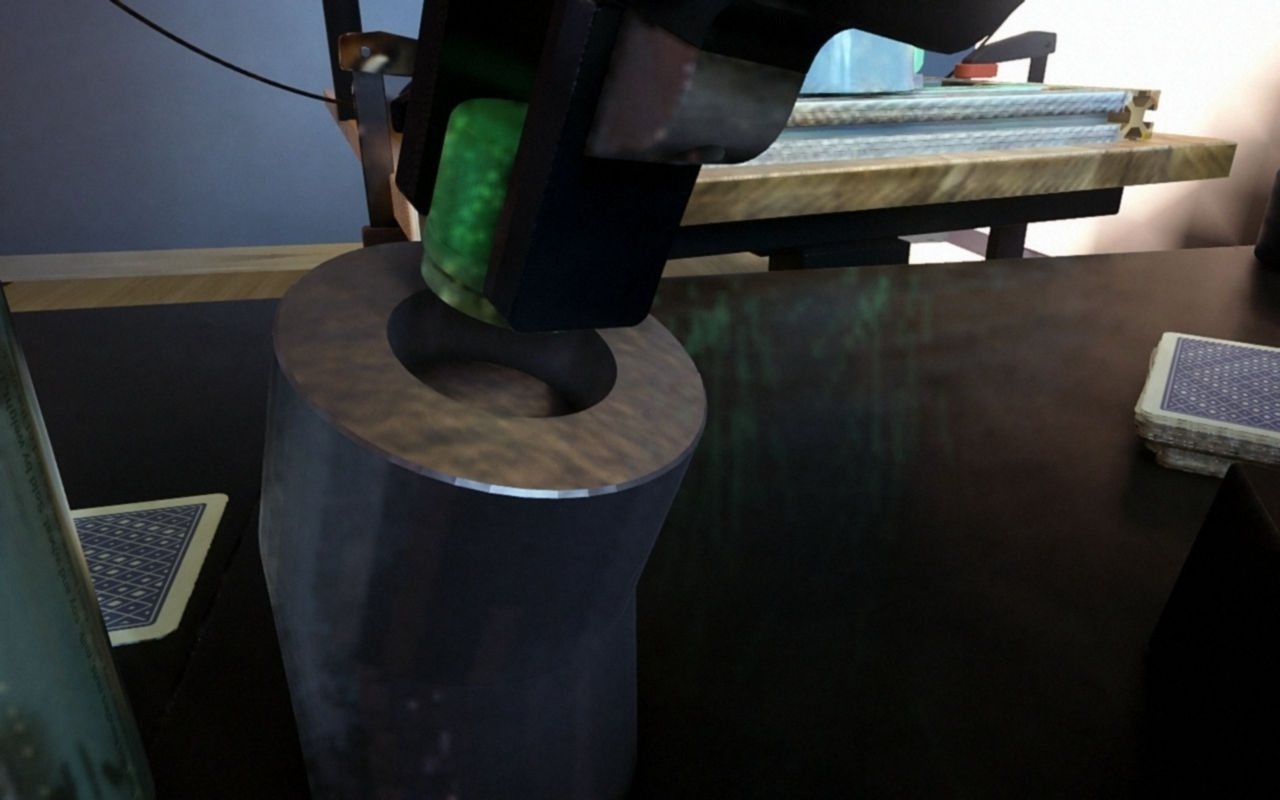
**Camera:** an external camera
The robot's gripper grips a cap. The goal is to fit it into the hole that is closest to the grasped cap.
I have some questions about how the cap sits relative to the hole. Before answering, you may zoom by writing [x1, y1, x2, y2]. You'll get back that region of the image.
[360, 30, 790, 460]
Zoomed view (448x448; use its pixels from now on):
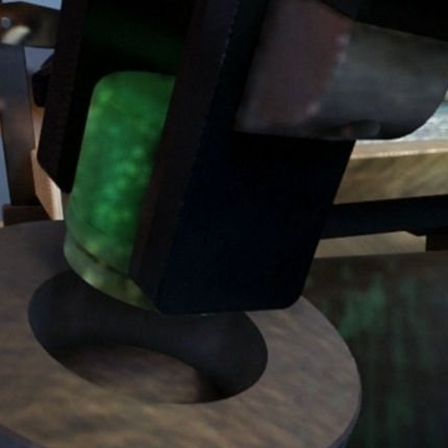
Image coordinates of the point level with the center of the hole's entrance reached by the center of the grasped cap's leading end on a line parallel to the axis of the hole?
(151, 284)
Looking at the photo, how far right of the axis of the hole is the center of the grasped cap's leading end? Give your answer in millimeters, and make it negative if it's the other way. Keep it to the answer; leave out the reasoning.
-1
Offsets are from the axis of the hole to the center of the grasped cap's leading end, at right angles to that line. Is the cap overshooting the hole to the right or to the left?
left
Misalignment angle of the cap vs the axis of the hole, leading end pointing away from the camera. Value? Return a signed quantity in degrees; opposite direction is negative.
-1
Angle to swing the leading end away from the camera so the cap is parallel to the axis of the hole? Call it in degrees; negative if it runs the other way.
1
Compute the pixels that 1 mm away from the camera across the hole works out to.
4.1
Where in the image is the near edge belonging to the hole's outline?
(135, 398)
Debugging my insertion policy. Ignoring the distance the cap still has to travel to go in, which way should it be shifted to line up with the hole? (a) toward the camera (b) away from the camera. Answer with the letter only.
a
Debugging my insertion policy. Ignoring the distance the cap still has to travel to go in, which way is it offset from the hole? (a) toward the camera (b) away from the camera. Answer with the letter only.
b
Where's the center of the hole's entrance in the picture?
(152, 327)
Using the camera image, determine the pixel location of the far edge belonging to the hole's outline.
(165, 272)
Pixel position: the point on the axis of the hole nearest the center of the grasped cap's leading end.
(157, 309)
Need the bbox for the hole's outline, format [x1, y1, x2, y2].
[28, 264, 267, 404]
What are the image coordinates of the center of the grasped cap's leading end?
(156, 266)
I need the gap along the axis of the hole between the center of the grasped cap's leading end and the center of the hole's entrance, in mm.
3
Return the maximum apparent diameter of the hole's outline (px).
245
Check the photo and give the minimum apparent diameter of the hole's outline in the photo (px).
129
